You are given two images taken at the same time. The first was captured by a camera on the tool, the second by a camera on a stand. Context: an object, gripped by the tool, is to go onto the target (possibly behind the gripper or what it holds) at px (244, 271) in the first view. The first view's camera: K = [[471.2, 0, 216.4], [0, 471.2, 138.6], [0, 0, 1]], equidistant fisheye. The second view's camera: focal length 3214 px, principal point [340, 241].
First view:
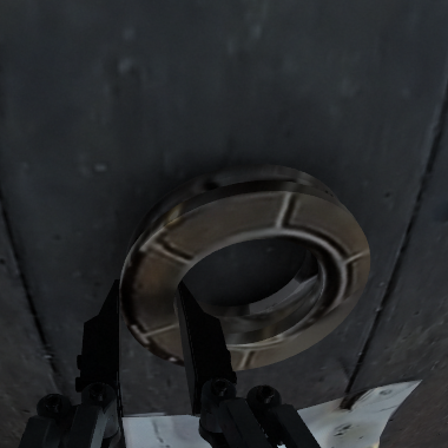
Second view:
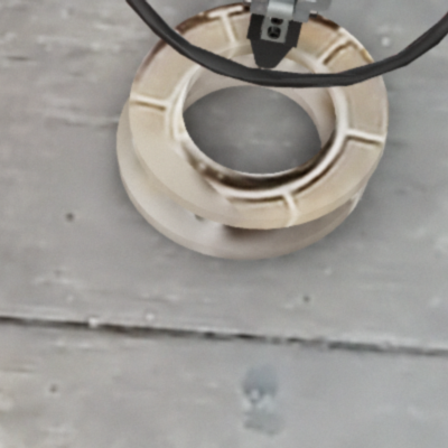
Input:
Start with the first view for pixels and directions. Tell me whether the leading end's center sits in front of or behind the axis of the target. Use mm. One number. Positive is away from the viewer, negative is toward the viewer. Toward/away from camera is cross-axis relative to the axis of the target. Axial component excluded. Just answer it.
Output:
-5.8
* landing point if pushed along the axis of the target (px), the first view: [240, 263]
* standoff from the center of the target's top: 13.9 mm
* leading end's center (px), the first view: [247, 285]

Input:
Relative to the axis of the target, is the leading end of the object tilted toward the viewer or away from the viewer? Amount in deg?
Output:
away, 1°
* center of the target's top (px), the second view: [245, 140]
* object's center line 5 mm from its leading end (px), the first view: [249, 294]
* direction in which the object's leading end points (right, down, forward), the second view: [-0.04, 0.51, 0.86]
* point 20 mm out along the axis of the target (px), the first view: [254, 304]
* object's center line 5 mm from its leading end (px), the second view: [259, 111]
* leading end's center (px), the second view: [259, 117]
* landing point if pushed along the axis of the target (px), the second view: [259, 136]
